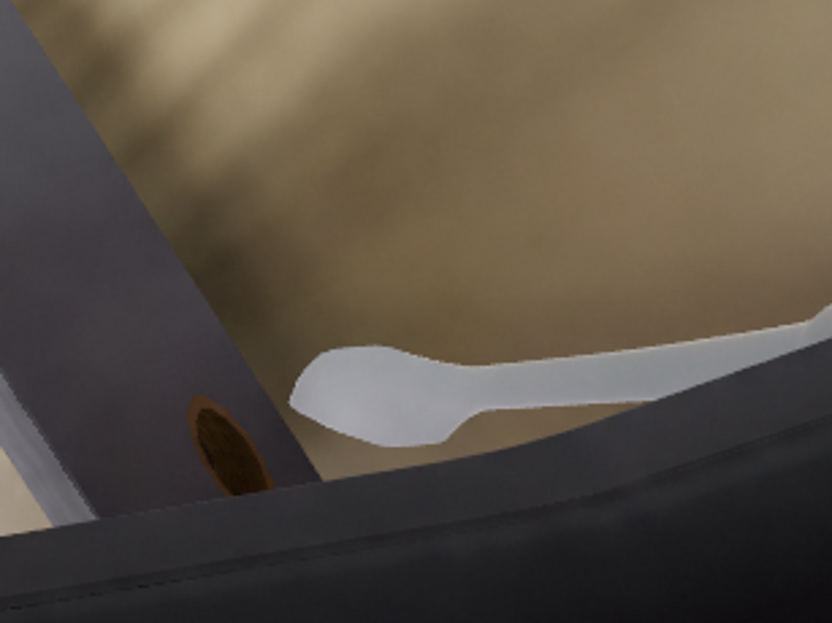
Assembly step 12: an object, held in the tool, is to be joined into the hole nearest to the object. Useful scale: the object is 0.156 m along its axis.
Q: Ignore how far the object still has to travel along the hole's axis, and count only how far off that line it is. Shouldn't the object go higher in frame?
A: No
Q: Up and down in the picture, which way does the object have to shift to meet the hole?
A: Down
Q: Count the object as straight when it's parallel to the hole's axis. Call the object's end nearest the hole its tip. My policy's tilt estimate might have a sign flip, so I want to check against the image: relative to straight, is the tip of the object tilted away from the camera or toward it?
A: The tip is tilted toward the camera.
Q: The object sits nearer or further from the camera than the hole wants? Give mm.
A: Nearer, 3.6 mm.
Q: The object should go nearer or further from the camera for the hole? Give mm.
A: Further, 3.6 mm.
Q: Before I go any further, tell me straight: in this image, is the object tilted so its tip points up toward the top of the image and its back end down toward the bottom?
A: No
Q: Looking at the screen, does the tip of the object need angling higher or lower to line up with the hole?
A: Higher
